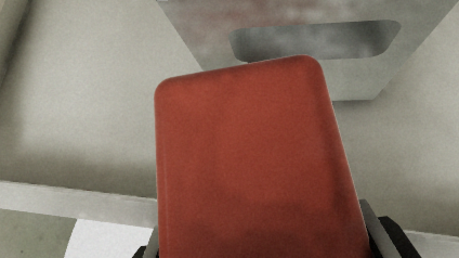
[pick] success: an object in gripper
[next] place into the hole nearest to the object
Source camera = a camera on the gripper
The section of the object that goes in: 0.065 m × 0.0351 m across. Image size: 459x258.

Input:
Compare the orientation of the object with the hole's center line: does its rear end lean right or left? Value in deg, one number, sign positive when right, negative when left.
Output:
+9
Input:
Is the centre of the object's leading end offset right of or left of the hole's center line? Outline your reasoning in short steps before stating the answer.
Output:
Leading end at (237, 76), hole at (309, 44)
Gap along the axis ≈ 14.0 mm
Pushed straight in, it lands at (237, 45)
Its miss has a component of 71.7 px left
Scale that way ≈ 2.37 px/mm
Offset = 71.7 / 2.37 = 30.3 mm
So: left
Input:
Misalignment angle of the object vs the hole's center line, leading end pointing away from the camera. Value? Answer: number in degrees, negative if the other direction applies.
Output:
+3
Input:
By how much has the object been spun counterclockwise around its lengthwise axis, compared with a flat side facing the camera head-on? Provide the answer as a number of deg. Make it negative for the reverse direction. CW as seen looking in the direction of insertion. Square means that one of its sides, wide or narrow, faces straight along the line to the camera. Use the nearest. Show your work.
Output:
Across its leading end, its midline runs from (169, 88) to (307, 64)
Square to the camera, that would run from (168, 86) to (306, 66)
So it's rolled about 4° counterclockwise
So: +4
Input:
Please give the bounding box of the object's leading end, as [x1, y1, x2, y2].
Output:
[158, 49, 309, 98]
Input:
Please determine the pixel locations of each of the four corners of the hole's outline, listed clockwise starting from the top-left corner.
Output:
(224, 29), (407, 18), (381, 57), (237, 63)
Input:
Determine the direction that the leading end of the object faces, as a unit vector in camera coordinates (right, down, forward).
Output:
[-0.12, -0.90, 0.43]
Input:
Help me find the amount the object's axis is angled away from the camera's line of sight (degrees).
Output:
67
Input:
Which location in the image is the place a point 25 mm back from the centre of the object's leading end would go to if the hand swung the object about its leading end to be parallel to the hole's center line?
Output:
(236, 137)
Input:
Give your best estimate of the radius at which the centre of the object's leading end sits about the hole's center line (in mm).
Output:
30.3
